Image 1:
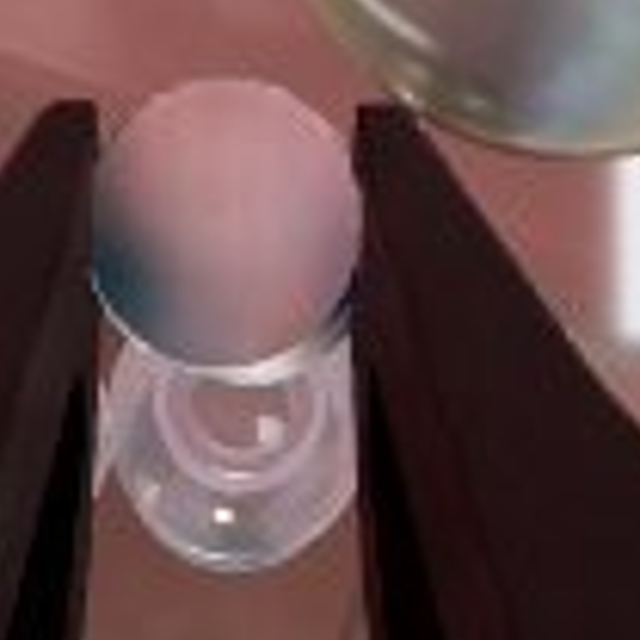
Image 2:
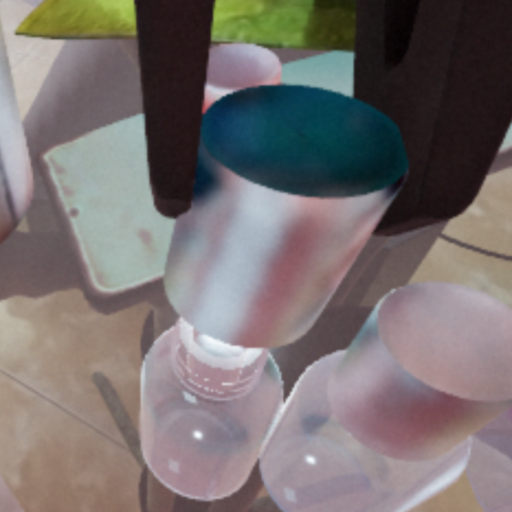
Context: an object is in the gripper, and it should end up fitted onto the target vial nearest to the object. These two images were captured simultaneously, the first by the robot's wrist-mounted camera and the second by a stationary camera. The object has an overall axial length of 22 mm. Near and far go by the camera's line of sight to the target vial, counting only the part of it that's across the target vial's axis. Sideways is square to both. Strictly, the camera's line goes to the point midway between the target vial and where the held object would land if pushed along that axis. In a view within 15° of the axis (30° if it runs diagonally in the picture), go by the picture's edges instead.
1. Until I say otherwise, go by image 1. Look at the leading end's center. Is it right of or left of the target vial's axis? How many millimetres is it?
0.4 mm right

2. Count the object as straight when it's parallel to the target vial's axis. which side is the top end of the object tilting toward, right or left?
left

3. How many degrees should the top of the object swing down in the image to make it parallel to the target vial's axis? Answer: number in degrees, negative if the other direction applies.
-5

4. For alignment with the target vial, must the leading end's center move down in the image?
yes

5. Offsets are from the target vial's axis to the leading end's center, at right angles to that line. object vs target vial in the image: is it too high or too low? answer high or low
high

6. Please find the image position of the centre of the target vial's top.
(241, 391)

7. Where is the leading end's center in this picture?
(250, 256)

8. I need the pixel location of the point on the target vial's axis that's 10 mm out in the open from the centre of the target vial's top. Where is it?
(242, 376)

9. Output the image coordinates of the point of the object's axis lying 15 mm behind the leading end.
(231, 232)

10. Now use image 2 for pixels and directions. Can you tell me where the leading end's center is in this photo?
(238, 286)

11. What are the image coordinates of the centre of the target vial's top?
(221, 333)

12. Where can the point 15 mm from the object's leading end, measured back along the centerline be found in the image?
(276, 191)

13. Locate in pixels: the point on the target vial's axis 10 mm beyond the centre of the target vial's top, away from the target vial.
(229, 297)

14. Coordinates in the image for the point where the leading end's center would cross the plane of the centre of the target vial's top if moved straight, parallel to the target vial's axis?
(216, 370)

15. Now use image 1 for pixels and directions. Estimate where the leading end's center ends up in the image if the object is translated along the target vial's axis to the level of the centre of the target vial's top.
(245, 305)

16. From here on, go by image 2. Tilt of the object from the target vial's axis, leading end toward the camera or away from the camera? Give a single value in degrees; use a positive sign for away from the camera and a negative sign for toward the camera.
-5

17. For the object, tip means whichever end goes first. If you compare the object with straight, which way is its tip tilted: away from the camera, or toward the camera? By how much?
Toward the camera, 5 degrees
